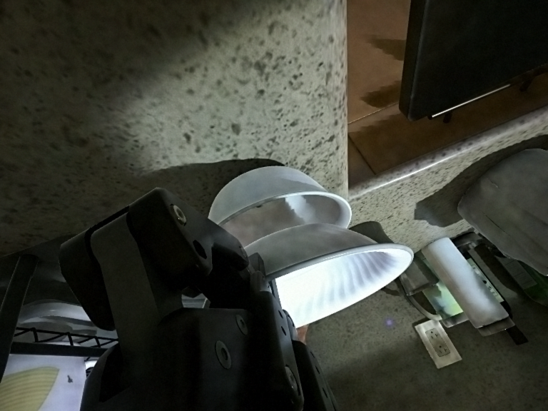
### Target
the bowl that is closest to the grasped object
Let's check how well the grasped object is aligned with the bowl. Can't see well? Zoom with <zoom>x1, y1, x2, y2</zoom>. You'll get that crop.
<zoom>130, 100, 430, 400</zoom>
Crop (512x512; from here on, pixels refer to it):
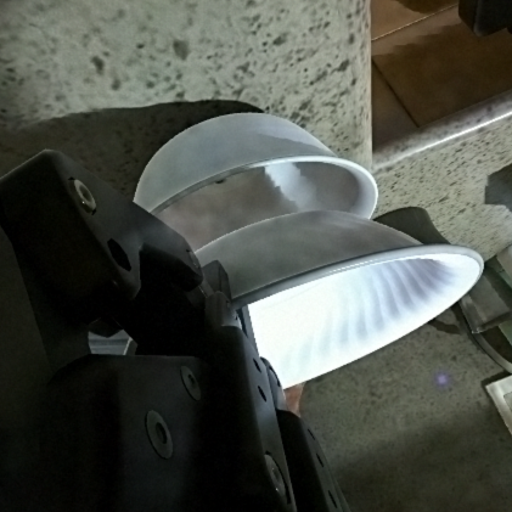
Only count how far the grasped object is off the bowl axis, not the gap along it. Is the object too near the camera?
Yes
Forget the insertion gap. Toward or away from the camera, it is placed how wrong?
Too much toward the camera
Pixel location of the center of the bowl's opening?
(252, 246)
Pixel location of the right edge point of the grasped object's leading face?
(360, 231)
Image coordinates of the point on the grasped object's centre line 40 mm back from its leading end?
(290, 344)
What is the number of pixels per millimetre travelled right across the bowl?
1.8
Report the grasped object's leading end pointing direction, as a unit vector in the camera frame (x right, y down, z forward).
[-0.31, -0.79, 0.53]
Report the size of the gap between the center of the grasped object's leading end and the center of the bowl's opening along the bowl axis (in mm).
17.4 mm
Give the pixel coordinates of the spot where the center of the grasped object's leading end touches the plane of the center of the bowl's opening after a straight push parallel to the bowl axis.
(251, 239)
